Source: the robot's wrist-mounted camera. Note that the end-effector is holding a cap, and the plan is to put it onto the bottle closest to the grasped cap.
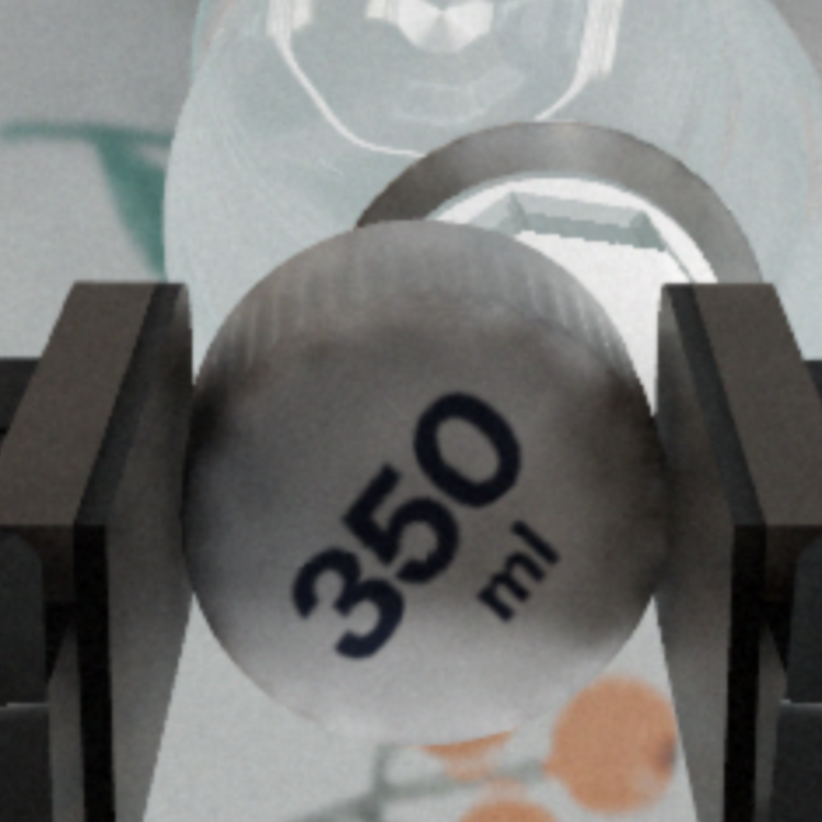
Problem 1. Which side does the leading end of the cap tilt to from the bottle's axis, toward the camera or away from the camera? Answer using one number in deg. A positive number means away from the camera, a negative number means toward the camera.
-4.4
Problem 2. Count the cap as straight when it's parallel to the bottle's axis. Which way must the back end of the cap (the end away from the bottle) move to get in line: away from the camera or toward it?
Toward it
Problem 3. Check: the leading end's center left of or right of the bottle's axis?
left
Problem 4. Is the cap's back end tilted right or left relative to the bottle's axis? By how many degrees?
right, 0.1 degrees
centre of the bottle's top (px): (565, 407)
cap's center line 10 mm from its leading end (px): (425, 500)
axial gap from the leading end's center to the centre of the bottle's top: 1.8 mm
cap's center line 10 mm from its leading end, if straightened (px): (422, 489)
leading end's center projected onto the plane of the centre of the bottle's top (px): (415, 425)
